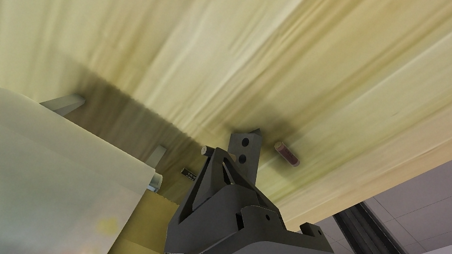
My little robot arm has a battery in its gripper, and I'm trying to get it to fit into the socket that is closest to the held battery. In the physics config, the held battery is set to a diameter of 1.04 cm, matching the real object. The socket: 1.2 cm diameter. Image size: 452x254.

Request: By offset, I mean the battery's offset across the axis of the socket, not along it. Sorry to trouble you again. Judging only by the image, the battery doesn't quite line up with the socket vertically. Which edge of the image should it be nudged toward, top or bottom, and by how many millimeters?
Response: Top, 3.2 mm
